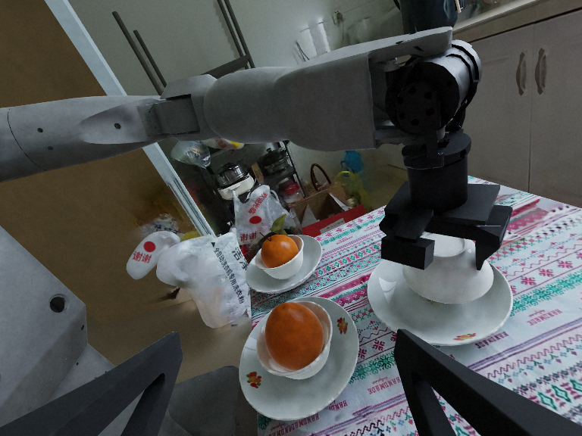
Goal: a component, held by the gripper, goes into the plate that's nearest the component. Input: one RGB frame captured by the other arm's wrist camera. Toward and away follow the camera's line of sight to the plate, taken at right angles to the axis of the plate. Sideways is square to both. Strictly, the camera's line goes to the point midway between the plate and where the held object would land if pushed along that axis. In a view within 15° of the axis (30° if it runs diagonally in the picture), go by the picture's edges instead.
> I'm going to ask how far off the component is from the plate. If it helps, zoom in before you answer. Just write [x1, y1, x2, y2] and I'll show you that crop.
[242, 96, 582, 436]
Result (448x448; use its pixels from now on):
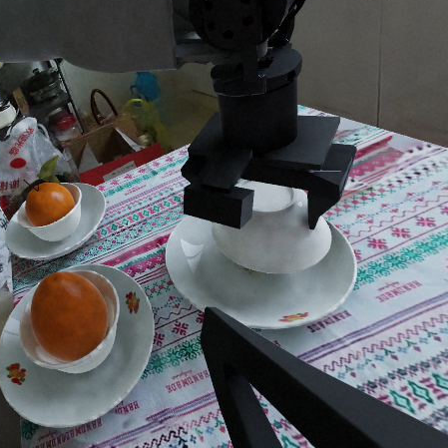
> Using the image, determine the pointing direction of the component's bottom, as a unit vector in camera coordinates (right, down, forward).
[0.35, 0.79, 0.51]
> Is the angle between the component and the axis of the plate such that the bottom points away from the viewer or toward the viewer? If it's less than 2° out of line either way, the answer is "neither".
away
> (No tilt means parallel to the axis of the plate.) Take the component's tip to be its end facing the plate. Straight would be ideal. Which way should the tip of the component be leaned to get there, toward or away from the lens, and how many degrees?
Toward the lens, 4°
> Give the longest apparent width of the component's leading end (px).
120 px
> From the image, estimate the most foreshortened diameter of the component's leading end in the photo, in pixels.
77 px
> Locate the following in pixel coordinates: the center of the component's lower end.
[266, 230]
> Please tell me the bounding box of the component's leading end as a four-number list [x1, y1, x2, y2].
[212, 196, 331, 274]
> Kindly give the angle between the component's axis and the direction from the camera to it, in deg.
42°
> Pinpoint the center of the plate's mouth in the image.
[247, 250]
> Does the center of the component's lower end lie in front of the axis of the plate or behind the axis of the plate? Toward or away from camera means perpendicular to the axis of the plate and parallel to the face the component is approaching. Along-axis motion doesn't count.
behind
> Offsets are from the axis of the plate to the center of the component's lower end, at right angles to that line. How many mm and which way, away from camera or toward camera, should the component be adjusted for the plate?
22 mm toward the camera.
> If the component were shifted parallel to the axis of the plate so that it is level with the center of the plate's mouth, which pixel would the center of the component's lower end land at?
[267, 234]
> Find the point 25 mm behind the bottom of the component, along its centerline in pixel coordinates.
[265, 214]
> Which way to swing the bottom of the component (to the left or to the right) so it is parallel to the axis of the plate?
right
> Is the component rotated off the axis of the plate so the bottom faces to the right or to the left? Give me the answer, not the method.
left
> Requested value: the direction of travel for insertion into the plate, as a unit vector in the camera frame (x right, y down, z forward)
[0.36, 0.82, 0.44]
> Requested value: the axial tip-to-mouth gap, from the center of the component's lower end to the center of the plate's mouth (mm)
6 mm
